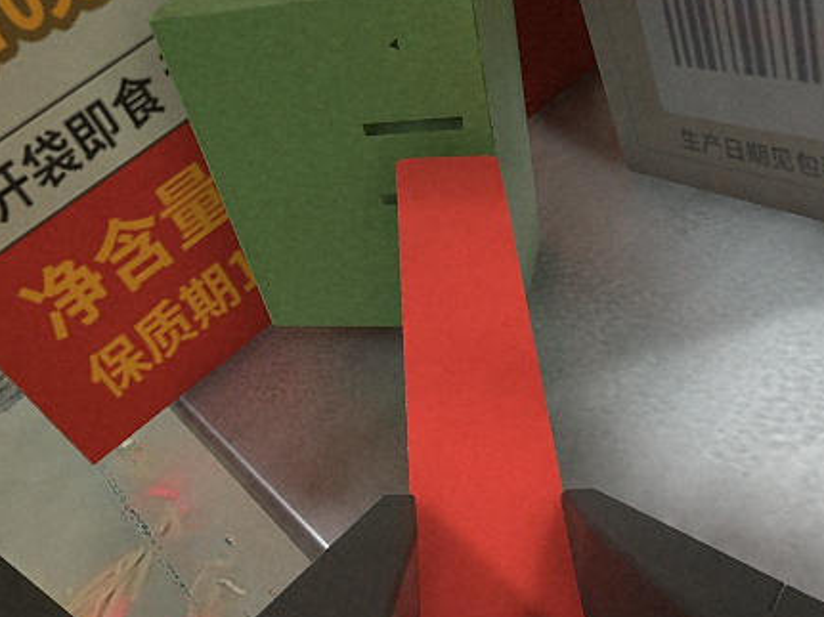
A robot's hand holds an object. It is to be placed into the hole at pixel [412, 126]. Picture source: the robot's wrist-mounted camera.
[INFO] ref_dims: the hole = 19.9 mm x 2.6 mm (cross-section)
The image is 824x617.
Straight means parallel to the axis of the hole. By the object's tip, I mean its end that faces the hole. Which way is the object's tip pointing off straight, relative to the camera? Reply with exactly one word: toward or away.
away

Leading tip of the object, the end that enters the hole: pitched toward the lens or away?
Away

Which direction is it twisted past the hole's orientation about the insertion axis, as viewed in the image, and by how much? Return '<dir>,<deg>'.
clockwise,11

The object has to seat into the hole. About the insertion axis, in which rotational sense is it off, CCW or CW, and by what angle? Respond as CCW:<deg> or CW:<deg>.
CW:11

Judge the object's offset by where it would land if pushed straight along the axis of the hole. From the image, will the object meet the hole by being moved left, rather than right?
Yes

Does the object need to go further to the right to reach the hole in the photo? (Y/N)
N

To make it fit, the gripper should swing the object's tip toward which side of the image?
Right
